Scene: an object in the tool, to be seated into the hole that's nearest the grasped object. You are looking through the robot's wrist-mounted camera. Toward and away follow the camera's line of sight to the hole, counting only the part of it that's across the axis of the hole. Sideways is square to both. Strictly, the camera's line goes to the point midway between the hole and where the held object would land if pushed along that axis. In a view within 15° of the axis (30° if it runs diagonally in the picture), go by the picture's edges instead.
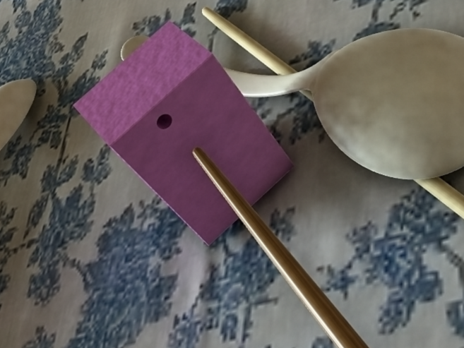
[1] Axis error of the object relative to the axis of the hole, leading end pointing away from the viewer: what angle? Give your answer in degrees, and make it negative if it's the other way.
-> -6.2
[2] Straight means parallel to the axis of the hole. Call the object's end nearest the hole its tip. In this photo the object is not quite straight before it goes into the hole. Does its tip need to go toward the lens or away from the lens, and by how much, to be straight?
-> Away from the lens, 6.2°
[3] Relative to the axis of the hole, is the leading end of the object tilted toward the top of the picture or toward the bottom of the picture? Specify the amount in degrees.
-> Up, 5.4°
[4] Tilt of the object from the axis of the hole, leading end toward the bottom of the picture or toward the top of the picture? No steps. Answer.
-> Up
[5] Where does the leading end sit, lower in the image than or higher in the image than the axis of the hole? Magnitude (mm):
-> Higher, 0.4 mm
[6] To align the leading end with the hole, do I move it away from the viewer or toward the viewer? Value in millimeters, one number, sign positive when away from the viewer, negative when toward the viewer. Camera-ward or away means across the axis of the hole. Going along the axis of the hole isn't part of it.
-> 3.0
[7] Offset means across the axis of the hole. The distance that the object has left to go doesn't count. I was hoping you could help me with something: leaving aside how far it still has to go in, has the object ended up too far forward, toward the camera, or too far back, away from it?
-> forward
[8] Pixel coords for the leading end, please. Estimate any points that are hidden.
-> (196, 150)
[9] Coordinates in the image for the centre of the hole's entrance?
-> (164, 121)
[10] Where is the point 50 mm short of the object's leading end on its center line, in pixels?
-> (284, 261)
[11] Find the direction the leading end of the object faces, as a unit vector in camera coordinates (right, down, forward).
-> [-0.54, -0.61, 0.58]
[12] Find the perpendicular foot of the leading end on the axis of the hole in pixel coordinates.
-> (200, 156)
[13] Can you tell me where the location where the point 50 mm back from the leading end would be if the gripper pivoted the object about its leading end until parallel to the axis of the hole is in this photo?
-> (288, 238)
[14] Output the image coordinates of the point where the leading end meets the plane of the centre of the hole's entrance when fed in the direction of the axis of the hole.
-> (159, 115)
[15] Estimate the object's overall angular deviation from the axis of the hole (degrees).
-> 8.3°
